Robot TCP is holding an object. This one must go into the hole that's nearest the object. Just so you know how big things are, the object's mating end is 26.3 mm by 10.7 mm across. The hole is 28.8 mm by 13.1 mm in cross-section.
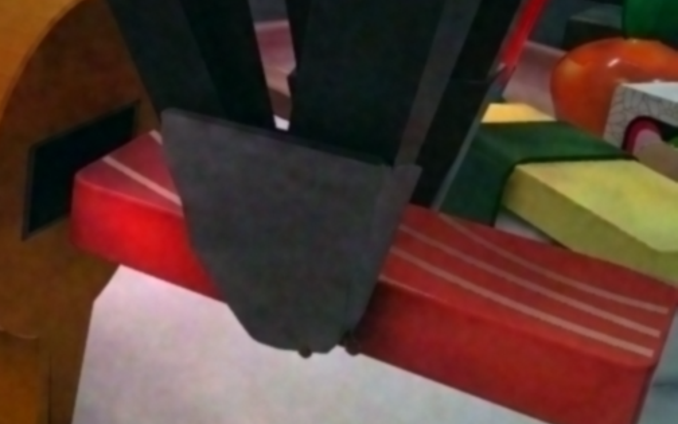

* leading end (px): [108, 182]
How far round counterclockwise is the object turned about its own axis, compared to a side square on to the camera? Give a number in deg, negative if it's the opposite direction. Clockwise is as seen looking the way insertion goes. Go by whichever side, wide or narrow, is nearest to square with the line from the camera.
27
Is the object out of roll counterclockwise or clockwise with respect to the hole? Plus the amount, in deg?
counterclockwise, 3°
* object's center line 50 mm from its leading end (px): [442, 292]
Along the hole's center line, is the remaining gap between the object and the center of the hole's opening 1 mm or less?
no
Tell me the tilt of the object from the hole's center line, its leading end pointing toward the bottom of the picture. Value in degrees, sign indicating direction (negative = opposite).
-1
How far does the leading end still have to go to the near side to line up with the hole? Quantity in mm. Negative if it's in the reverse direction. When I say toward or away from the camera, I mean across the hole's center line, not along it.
3.2
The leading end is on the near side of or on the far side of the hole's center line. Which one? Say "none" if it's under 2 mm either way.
far side
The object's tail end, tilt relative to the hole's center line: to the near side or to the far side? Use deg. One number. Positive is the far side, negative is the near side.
0
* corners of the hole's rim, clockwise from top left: [35, 148], [135, 105], [126, 181], [28, 233]
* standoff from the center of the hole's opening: 3.0 mm
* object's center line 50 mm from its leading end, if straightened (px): [443, 285]
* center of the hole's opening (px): [84, 166]
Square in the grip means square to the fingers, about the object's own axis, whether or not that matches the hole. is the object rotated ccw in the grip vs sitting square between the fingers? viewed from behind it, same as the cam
yes
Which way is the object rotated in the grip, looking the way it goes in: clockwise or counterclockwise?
counterclockwise
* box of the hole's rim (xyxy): [28, 105, 135, 233]
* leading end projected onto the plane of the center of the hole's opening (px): [91, 176]
